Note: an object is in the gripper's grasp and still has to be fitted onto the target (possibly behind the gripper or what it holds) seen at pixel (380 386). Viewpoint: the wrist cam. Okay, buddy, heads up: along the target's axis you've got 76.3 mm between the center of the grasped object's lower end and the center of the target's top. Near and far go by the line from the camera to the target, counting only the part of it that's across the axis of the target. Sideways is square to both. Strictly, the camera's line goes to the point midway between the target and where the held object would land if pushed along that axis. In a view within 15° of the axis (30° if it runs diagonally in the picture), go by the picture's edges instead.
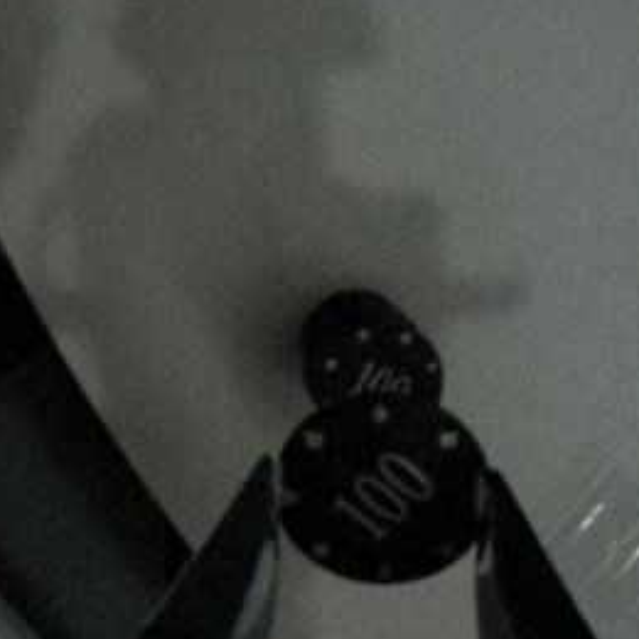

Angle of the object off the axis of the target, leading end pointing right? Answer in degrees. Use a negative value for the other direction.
11
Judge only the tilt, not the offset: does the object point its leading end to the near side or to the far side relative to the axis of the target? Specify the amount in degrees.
far side, 8°
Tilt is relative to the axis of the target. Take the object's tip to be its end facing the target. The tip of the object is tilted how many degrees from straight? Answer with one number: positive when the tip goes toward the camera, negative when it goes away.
-8°
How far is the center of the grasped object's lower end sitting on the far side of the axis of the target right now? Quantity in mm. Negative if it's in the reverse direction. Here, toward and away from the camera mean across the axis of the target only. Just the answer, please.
-18.3
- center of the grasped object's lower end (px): (382, 490)
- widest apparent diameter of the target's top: 132 px
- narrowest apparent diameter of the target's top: 118 px
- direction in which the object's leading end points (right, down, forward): [-0.06, -0.15, 0.99]
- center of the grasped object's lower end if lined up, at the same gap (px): (465, 535)
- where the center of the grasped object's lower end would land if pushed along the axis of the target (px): (323, 347)
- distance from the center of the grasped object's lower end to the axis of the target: 20.7 mm
